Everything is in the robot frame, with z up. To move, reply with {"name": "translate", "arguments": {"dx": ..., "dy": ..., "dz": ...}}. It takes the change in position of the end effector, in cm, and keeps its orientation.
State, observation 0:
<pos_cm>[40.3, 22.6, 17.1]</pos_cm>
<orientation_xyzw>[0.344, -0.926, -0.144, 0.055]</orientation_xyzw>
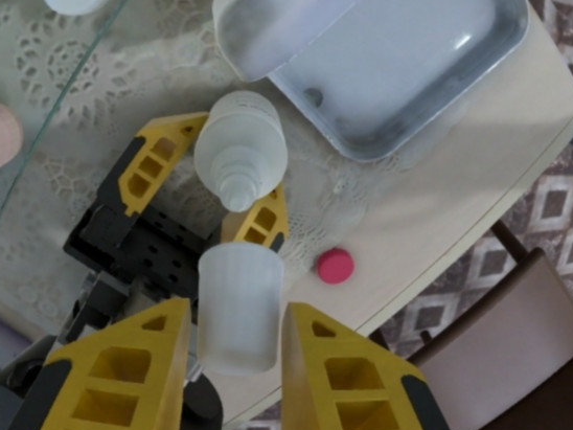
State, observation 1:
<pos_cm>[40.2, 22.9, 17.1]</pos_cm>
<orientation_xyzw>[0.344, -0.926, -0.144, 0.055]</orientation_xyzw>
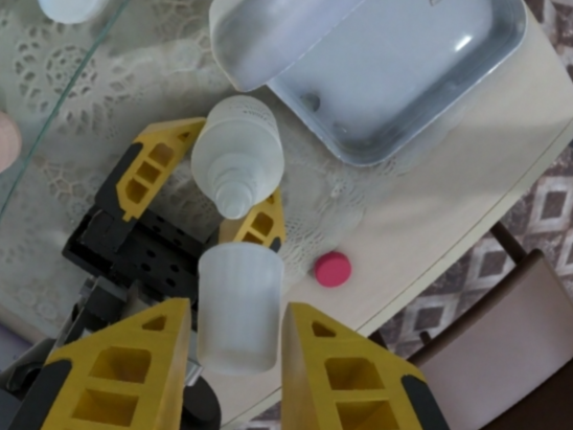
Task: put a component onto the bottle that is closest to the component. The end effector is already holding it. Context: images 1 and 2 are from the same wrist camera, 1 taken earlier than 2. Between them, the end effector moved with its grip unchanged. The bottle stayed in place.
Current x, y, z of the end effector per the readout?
[40.2, 22.9, 17.1]
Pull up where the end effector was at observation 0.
[40.3, 22.6, 17.1]
